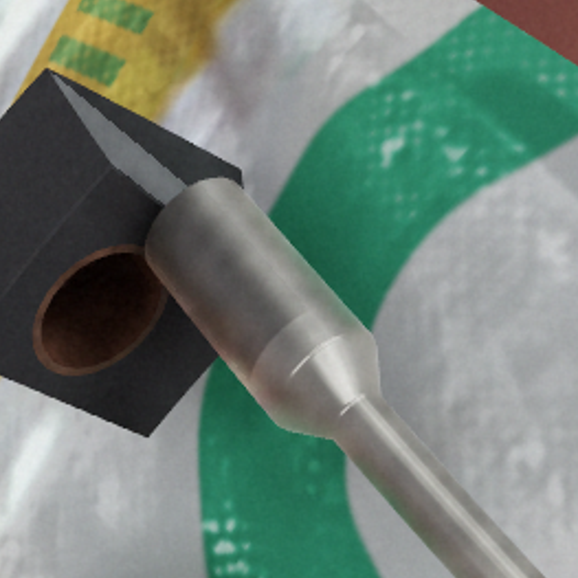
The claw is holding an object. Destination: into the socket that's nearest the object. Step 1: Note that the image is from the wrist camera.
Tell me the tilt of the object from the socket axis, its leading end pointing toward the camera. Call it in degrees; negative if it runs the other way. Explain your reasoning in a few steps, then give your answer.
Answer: If it were straight, the object would be seen about 44° from end-on
It's seen about 50° from end-on
Its tail end leans 50 - 44 = 6° away from the camera, so its leading end points toward the camera
So: 6
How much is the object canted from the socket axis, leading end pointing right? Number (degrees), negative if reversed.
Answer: -2
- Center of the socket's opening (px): [102, 311]
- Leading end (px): [193, 224]
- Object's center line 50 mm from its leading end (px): [385, 452]
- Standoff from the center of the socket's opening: 2.9 mm
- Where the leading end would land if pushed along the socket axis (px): [186, 214]
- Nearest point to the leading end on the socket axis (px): [108, 322]
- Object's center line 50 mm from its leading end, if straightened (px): [366, 443]
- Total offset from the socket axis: 18.4 mm
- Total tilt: 6°
